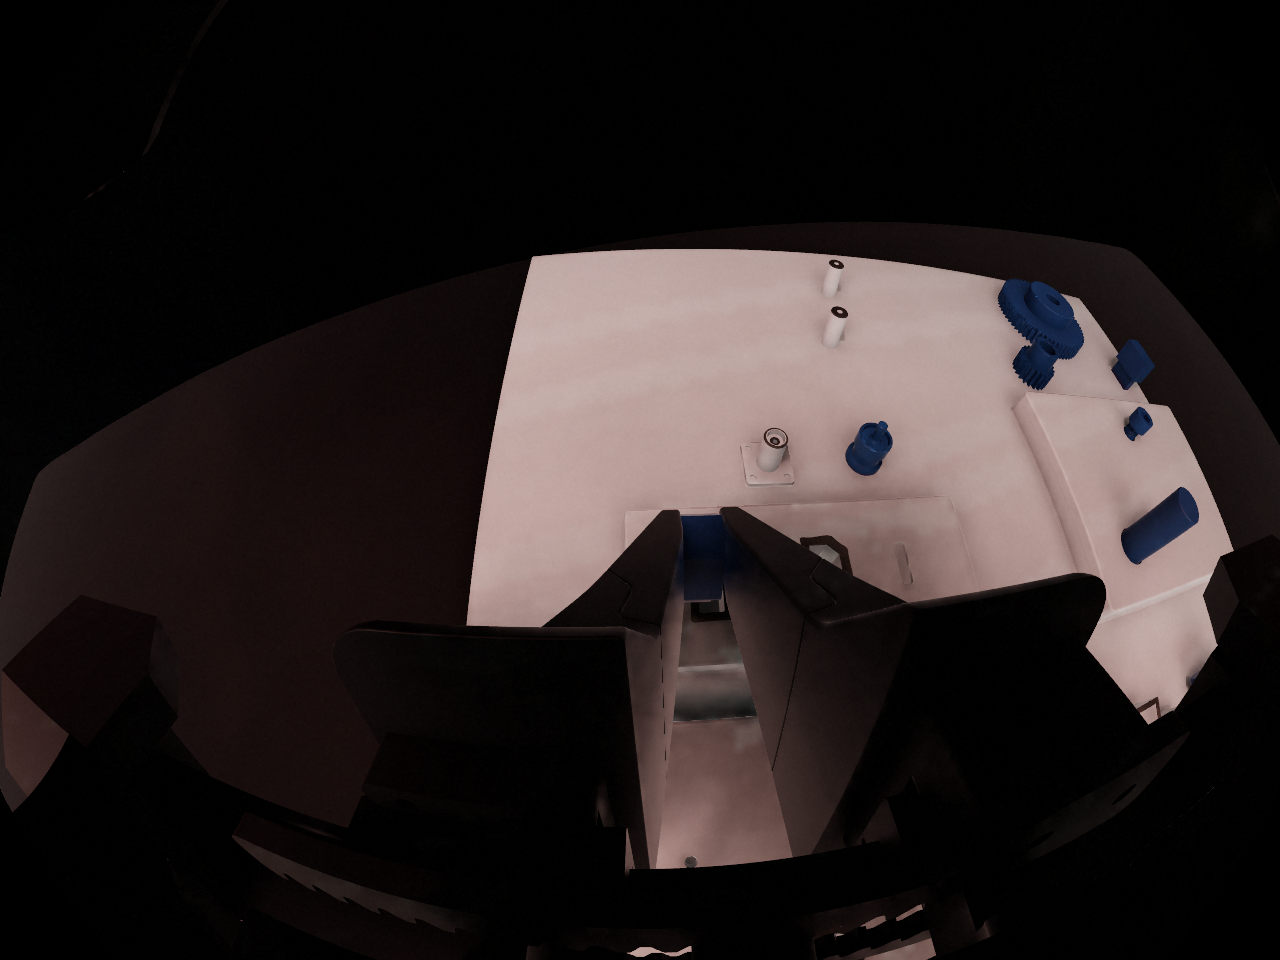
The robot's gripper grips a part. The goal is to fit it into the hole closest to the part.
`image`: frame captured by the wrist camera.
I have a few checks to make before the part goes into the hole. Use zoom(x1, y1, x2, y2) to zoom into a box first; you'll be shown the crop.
zoom(590, 460, 810, 680)
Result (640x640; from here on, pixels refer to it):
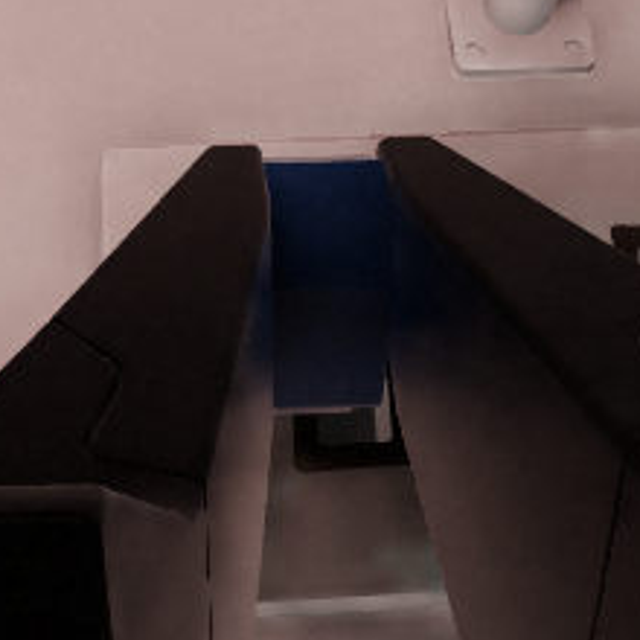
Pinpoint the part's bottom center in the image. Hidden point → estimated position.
(309, 313)
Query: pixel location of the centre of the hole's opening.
(348, 351)
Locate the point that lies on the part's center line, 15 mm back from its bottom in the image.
(319, 265)
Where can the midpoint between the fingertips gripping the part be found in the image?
(304, 205)
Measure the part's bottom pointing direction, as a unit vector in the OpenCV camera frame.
[0.05, 0.42, 0.91]
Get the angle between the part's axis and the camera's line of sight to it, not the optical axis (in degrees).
15°
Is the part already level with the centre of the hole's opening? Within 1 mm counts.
no
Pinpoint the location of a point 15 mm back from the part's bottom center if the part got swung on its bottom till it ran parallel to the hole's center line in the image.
(324, 245)
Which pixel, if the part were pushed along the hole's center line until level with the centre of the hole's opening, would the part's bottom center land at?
(295, 373)
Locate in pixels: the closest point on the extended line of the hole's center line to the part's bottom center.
(368, 288)
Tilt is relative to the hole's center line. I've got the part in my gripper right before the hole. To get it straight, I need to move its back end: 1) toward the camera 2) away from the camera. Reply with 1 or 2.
2
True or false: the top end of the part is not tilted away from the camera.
True
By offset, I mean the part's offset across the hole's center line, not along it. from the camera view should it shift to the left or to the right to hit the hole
to the right
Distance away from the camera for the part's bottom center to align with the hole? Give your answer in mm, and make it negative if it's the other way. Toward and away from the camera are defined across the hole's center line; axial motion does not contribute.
3.7
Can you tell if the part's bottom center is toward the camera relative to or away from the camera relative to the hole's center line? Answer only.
toward
